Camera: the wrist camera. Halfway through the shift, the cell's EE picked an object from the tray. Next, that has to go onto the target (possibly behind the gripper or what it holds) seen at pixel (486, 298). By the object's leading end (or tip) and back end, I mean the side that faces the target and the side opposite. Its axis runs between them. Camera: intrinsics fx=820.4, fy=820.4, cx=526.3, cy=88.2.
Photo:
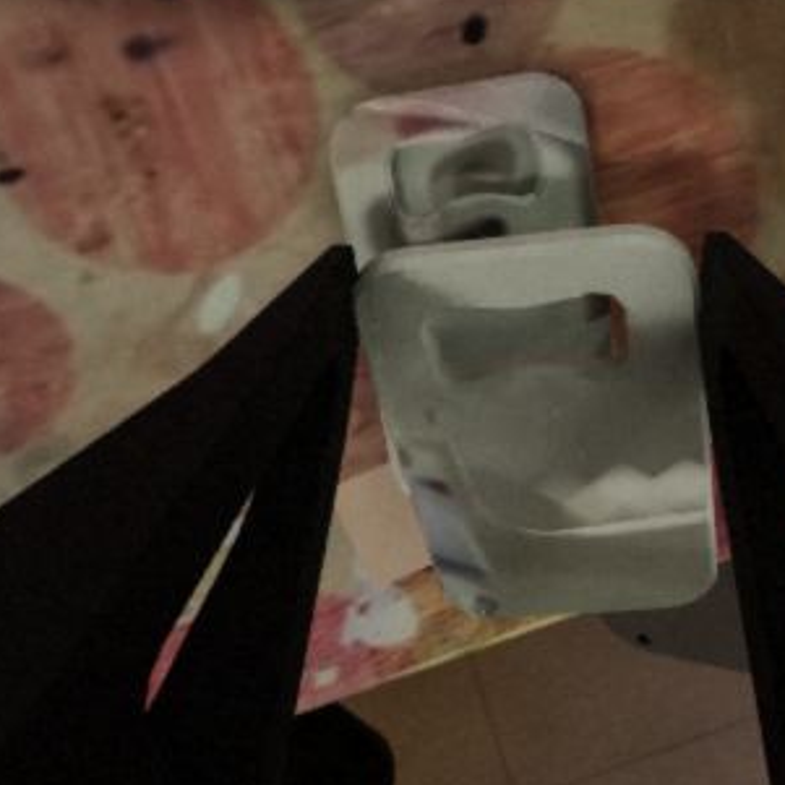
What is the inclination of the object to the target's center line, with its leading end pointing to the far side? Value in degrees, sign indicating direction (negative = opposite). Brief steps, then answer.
Leading end at (552, 438)
10 mm back along its center line: (552, 494)
If it were straight, that would be at (564, 477)
The difference has a component of 15.5 px to the far side
At about 5.9 px/mm, that's 15.5 / 5.9 = 2.6 mm
Its back end leans asin(2.6 / 10) = 15° that way, so its leading end points to the near side
Answer: -15

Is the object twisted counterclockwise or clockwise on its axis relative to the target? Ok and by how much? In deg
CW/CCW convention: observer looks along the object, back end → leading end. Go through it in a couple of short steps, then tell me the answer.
Across its leading end, its midline runs from (403, 450) to (705, 425)
Matched to the target, that would run from (403, 448) to (706, 427)
So it's rolled about 1° counterclockwise
Answer: counterclockwise, 1 degree

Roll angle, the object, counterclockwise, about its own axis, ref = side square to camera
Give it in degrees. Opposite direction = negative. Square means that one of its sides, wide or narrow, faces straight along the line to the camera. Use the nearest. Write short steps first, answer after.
Across its leading end, its midline runs from (403, 450) to (705, 425)
Square to the camera, that would run from (400, 437) to (705, 438)
So it's rolled about 7° counterclockwise
Answer: 7

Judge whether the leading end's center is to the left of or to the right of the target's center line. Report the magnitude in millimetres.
right, 4.7 mm

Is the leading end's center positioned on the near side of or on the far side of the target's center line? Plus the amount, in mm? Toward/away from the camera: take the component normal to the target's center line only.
far side, 11.3 mm
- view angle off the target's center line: 25 degrees
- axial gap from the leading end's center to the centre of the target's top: 32.7 mm
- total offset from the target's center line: 12.2 mm
